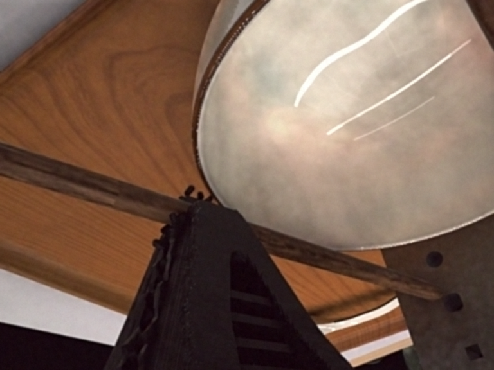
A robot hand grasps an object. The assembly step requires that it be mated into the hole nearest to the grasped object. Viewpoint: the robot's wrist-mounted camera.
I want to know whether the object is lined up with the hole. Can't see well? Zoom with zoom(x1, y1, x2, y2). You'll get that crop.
zoom(394, 250, 494, 350)
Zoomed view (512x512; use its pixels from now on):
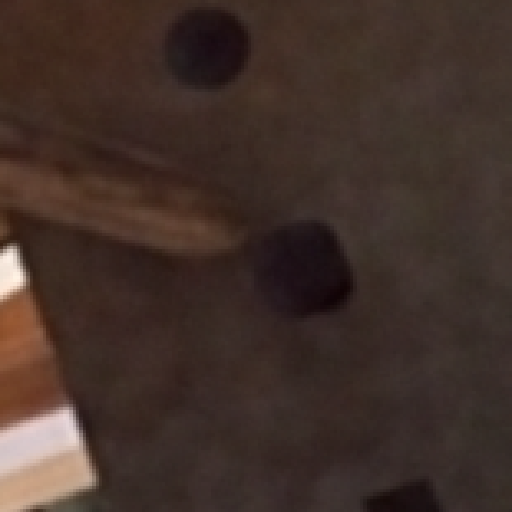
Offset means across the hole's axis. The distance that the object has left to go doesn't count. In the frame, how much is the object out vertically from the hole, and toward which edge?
3.2 mm, toward the top edge
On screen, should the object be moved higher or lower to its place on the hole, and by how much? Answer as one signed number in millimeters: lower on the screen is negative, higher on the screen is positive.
-3.2 mm
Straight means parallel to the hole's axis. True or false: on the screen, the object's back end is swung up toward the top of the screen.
False
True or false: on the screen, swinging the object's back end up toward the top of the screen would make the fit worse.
False
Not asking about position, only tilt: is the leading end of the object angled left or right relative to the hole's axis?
right
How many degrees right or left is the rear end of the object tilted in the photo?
2° left.
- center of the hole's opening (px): [300, 269]
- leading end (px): [211, 219]
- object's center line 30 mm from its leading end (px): [44, 168]
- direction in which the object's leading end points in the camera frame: [0.68, 0.28, 0.67]
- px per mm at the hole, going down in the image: 12.2
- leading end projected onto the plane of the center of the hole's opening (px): [247, 242]
